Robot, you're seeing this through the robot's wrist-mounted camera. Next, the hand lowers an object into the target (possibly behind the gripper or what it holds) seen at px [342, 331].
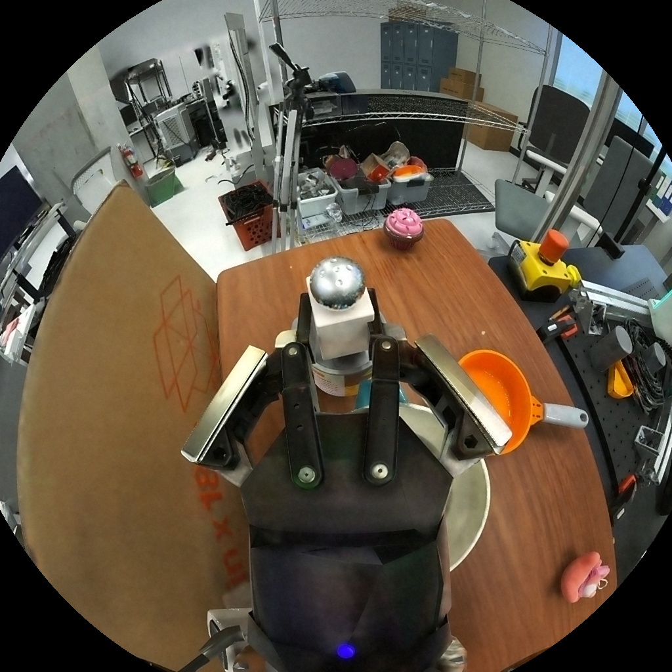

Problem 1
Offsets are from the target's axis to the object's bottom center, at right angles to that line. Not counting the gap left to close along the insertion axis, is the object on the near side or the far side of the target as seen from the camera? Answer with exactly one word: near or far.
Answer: near
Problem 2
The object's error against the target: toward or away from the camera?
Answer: Toward
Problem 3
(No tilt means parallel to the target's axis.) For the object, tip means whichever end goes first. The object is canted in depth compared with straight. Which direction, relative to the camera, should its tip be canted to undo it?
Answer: Toward the camera
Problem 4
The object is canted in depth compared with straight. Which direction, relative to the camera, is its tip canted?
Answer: Away from the camera
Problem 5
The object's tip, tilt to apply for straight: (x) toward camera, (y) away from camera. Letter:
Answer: x
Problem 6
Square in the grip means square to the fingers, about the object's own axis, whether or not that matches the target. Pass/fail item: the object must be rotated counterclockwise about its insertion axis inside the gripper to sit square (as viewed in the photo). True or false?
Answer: False
